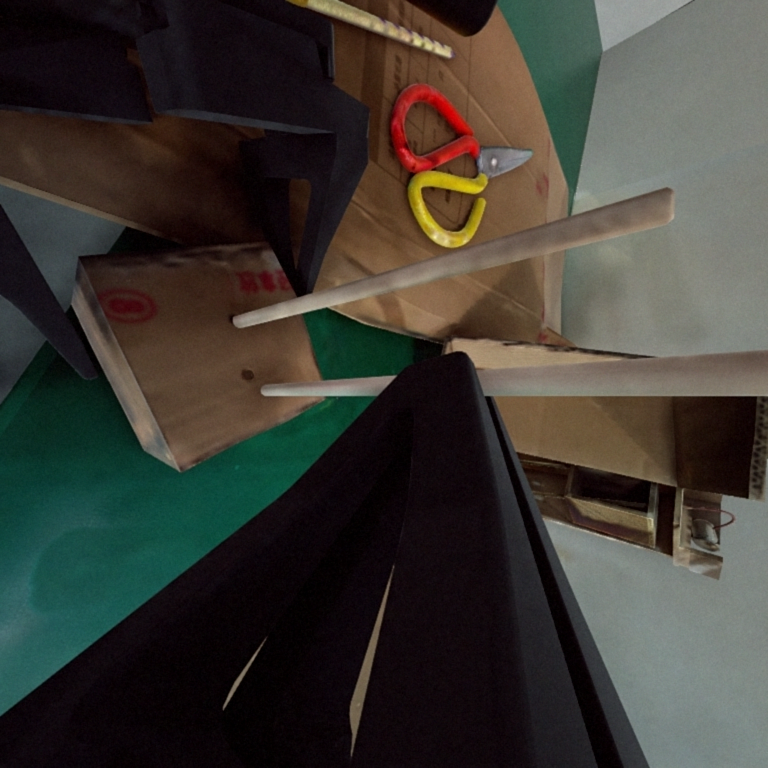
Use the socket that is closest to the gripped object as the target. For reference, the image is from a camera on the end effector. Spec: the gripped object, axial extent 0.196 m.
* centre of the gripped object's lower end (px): (265, 390)
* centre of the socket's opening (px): (248, 375)
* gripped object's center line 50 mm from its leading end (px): (323, 388)
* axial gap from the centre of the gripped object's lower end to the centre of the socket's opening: 3.1 mm
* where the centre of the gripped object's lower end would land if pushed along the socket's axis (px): (262, 390)
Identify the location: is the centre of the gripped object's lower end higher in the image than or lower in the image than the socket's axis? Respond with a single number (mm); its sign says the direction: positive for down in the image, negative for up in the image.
6.3
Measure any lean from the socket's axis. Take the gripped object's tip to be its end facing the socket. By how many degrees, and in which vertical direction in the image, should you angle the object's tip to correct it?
2° up
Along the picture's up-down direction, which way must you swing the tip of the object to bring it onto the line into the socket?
Upward
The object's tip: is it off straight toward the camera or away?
Away, by 5°.
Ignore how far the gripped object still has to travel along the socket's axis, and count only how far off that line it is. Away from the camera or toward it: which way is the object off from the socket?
away
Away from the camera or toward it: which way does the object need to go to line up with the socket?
toward
